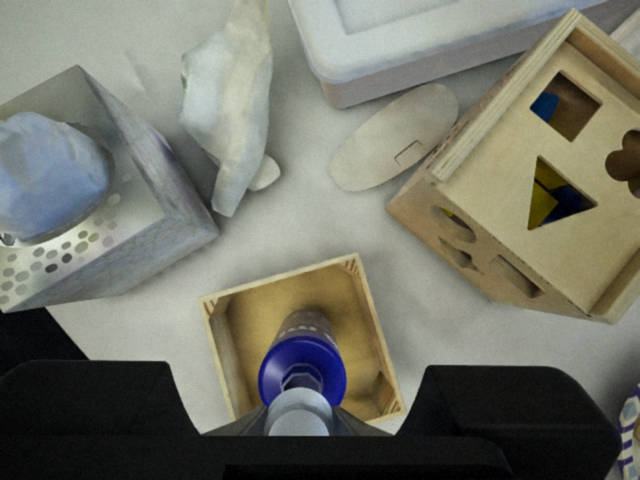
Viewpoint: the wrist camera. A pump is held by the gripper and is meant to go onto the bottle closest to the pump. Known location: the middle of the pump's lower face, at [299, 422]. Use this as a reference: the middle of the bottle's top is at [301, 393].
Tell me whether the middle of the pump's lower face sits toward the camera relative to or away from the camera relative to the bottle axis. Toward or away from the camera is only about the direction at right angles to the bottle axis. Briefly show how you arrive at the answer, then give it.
Leading end at [299, 422], bottle at [301, 393]
Gap along the axis ≈ 40.8 mm
Pushed straight on, it lands at [302, 389]
Its miss has a component of 4.2 px toward the camera
Scale that way ≈ 2.0 px/mm
Offset = 4.2 / 2.0 = 2.1 mm
So: toward
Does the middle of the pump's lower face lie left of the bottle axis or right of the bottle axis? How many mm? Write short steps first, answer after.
Leading end at [299, 422], bottle at [301, 393]
Gap along the axis ≈ 40.8 mm
Pushed straight on, it lands at [302, 389]
Its miss has a component of 0.3 px right
Scale that way ≈ 1.95 px/mm
Offset = 0.3 / 1.95 = 0.2 mm
So: right, 0.2 mm
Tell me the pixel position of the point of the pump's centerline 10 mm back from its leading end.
[299, 433]
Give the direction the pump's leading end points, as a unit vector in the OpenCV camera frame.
[-0.03, 0.08, 1.00]
